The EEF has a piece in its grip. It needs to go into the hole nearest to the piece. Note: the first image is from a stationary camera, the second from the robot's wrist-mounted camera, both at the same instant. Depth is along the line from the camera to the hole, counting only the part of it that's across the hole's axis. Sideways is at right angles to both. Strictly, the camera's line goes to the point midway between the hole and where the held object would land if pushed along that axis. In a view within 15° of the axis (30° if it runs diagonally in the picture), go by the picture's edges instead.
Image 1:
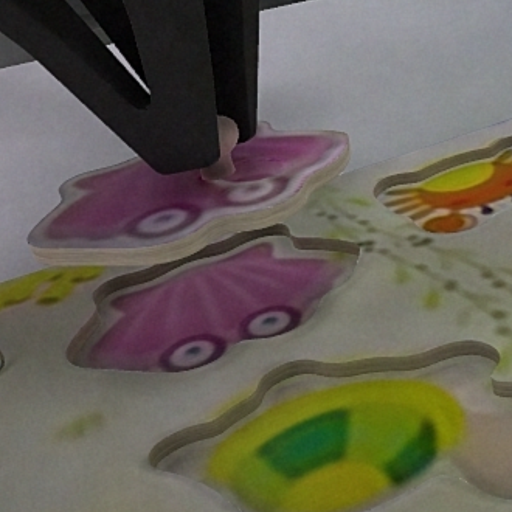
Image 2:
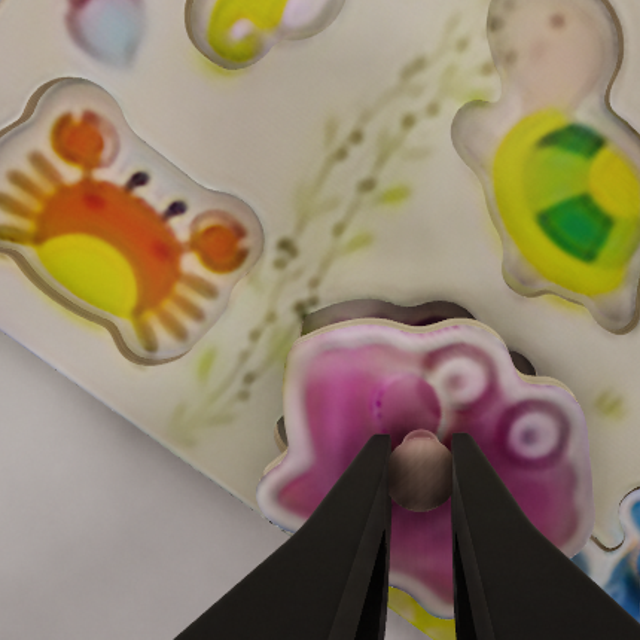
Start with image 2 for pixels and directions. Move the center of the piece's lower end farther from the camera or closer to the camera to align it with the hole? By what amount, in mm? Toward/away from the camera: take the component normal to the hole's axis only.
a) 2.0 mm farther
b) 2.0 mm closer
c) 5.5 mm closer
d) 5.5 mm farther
d
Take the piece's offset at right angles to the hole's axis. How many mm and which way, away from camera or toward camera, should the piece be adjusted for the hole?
5.5 mm away from the camera.
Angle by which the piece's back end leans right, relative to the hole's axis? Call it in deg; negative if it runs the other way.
0
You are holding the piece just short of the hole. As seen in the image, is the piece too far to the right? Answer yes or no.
Yes
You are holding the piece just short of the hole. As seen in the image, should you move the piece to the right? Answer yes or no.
No
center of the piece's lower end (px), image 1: (202, 193)
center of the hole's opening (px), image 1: (220, 292)
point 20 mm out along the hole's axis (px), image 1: (197, 215)
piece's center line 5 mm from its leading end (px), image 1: (195, 171)
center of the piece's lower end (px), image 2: (431, 454)
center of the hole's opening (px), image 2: (416, 413)
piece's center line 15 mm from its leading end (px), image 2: (434, 504)
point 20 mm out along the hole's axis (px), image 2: (416, 461)
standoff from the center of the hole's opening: 27.1 mm
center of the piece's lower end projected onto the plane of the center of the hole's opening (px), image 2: (429, 390)
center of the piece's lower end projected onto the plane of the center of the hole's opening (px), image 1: (234, 301)
